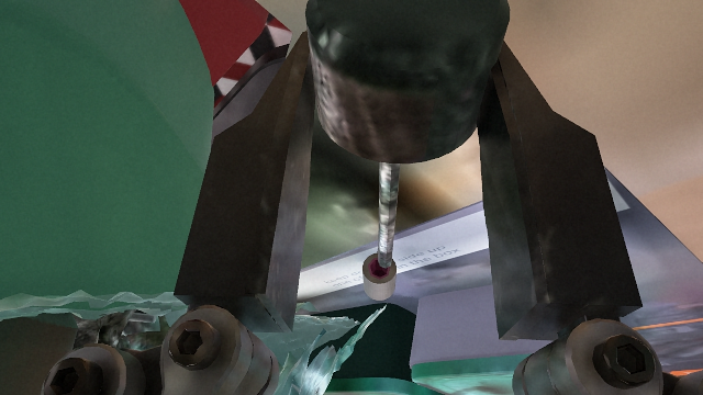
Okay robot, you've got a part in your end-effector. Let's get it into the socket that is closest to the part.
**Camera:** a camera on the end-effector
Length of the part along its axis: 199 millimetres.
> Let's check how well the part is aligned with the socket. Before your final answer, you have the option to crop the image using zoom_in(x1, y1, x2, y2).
zoom_in(340, 200, 450, 310)
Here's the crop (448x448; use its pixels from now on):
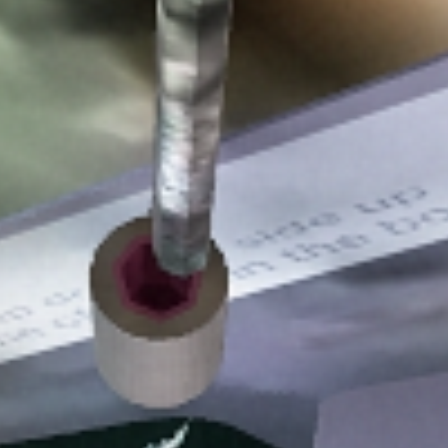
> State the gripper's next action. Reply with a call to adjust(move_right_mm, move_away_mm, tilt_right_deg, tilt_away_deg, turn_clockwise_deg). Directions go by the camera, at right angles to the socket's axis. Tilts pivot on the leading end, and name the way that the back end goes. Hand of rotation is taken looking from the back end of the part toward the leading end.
adjust(-2.5, 1.9, -1, -1, 0)
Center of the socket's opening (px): (158, 276)
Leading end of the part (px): (181, 251)
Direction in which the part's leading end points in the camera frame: [0.04, 0.56, 0.83]
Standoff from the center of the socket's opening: 11 mm
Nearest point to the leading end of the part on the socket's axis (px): (158, 235)
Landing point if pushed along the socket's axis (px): (180, 291)
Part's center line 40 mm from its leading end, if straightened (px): (186, 69)
